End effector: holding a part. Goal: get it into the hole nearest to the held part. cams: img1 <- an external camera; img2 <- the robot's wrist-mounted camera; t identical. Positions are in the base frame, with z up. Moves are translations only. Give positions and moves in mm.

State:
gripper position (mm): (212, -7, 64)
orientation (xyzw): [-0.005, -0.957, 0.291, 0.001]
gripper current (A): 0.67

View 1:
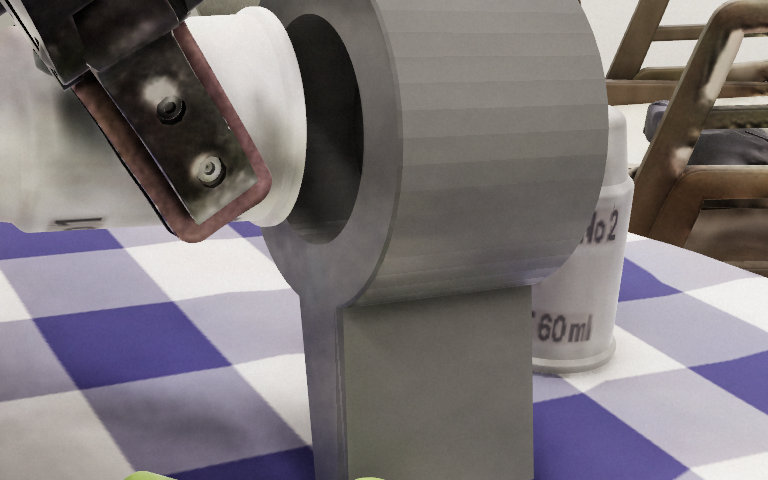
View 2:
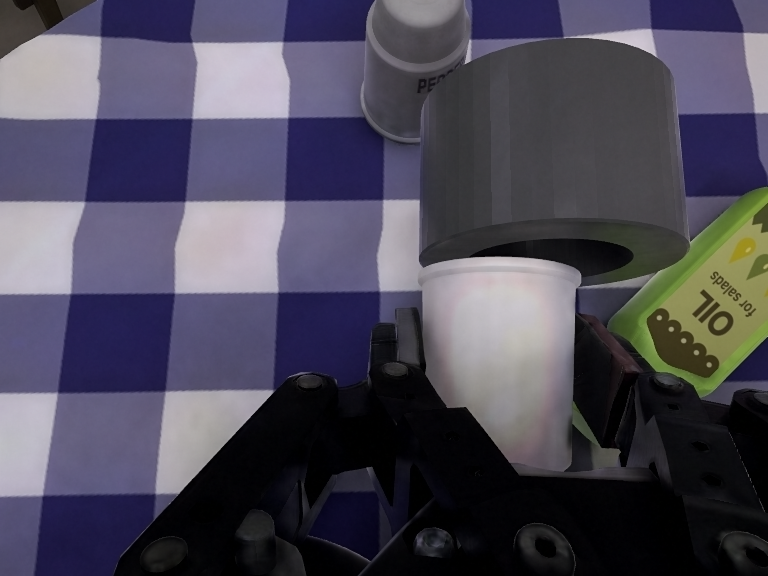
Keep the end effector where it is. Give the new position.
(212, -7, 64)
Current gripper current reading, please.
0.67 A
